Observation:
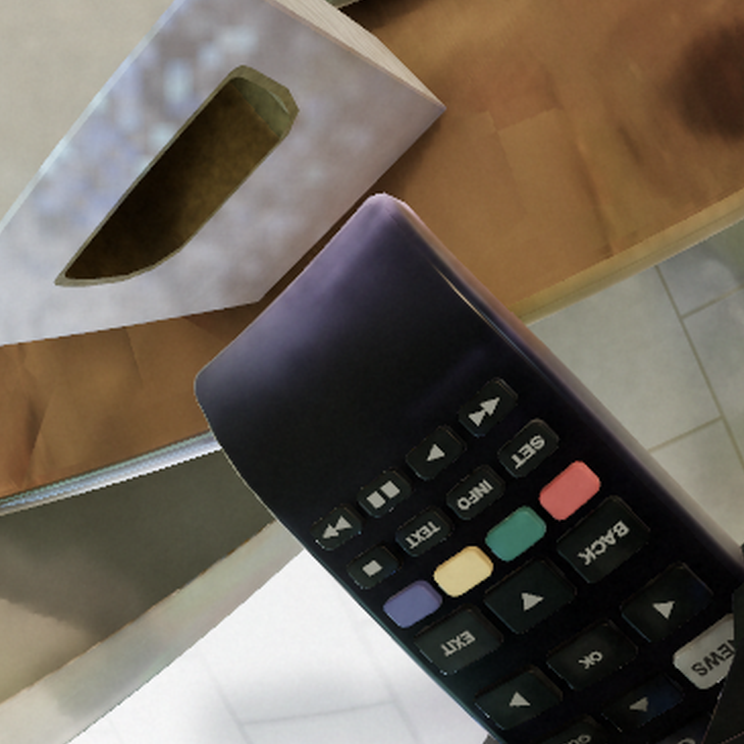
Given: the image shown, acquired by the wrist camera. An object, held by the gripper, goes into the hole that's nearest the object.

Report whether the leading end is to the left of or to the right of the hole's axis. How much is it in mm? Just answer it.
3.5 mm right
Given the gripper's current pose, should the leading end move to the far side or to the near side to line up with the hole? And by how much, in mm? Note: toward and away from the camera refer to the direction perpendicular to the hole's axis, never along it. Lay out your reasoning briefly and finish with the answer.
Leading end at [292, 285], hole at [187, 190]
Gap along the axis ≈ 24.1 mm
Pushed straight in, it lands at [200, 172]
Its miss has a component of 5.5 px to the near side
Scale that way ≈ 2.53 px/mm
Offset = 5.5 / 2.53 = 2.2 mm
So: 2.2 mm to the far side
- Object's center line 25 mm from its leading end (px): [402, 411]
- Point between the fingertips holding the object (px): [672, 670]
